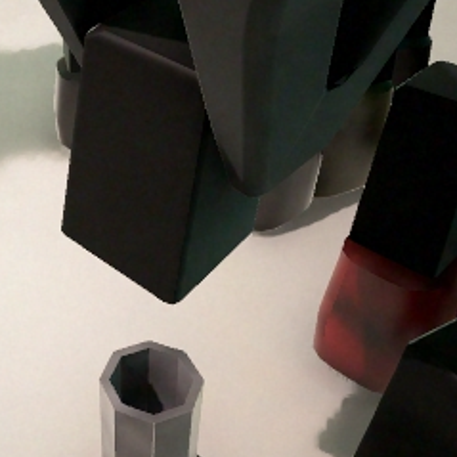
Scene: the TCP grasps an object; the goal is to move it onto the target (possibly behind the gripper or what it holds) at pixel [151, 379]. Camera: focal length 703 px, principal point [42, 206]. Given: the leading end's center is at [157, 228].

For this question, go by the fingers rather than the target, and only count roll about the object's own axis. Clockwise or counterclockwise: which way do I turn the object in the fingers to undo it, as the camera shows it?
clockwise

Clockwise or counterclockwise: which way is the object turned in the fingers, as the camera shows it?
counterclockwise

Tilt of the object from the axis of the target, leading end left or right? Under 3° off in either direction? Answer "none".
Left

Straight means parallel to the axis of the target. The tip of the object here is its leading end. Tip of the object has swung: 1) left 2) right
1

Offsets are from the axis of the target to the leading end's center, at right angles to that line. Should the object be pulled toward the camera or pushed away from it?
pulled

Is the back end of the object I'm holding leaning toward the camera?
Yes.

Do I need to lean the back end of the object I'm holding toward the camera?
No.

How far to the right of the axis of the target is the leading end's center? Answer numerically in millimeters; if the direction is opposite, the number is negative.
0

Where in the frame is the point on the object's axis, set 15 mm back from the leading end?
[171, 142]

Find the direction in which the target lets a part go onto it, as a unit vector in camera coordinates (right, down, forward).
[0.07, 0.79, 0.60]

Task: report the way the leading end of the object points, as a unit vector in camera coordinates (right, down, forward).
[0.00, 0.72, 0.69]

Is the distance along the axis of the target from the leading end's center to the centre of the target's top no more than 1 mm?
No

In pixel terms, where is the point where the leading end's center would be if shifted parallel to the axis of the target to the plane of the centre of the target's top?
[154, 336]
